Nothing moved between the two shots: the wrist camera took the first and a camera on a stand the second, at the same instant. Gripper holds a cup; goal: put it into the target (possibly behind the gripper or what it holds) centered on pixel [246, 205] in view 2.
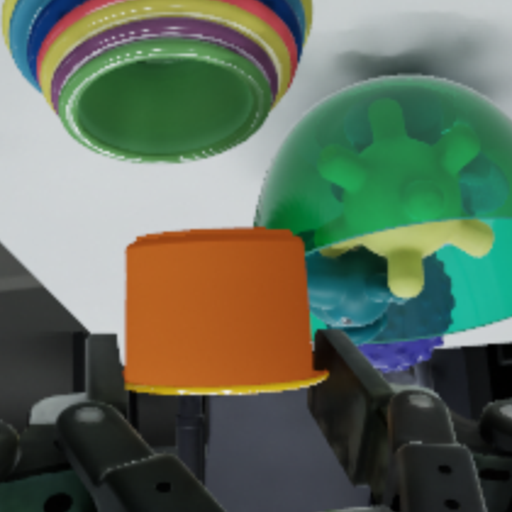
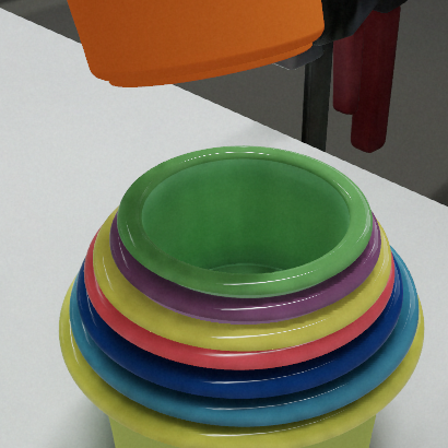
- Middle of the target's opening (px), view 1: [166, 114]
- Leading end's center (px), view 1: [213, 235]
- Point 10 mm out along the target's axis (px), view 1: [168, 147]
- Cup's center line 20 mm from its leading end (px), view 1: [217, 320]
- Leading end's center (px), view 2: [211, 62]
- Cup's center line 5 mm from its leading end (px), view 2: [205, 33]
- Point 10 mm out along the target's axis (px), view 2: [247, 165]
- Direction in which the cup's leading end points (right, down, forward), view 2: [0.16, 0.90, 0.40]
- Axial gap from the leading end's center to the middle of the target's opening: 35 mm
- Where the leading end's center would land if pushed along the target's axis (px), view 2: [215, 222]
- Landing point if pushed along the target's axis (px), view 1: [201, 110]

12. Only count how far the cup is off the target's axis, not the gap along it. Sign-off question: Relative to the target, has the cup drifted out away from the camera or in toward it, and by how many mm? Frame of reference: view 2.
In toward the camera, 6 mm

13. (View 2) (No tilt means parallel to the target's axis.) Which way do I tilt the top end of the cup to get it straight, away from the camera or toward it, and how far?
Toward the camera, 16 degrees

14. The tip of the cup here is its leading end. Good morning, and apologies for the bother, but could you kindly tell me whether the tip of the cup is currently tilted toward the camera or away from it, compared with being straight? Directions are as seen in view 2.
Toward

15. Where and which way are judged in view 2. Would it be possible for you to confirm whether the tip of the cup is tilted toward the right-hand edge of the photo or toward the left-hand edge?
It is tilted toward the right-hand edge.

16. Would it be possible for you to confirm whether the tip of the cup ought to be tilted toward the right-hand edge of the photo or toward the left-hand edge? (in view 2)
It ought to be tilted toward the left-hand edge.

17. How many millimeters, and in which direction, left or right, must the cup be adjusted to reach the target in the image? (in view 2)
7 mm, right

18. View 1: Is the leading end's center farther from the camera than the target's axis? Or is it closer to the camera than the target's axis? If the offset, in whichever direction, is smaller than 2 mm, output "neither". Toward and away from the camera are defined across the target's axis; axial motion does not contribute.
neither

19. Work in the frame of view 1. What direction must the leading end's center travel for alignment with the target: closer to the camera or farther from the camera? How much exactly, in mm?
0 mm
